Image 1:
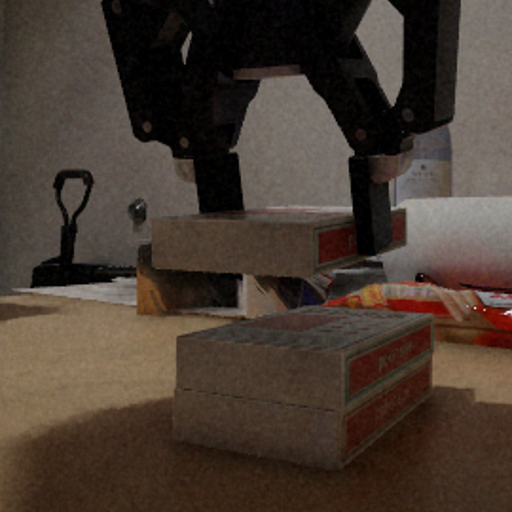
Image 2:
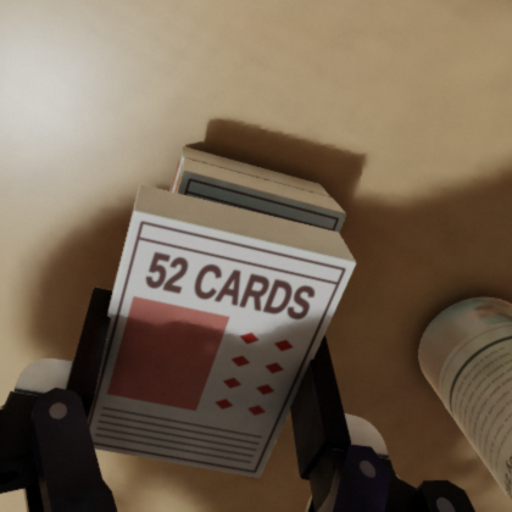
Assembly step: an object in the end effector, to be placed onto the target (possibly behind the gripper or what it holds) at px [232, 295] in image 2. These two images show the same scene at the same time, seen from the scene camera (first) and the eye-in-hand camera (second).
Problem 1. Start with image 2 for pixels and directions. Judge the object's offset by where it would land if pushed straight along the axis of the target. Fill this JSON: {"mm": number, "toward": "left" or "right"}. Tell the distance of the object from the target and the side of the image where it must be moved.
{"mm": 12, "toward": "right"}
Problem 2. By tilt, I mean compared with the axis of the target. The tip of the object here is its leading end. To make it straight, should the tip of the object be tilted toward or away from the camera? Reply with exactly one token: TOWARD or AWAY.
AWAY
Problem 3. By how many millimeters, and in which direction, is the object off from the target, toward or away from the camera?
7 mm toward the camera
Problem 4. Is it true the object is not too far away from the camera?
Yes
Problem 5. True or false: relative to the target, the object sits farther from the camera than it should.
False
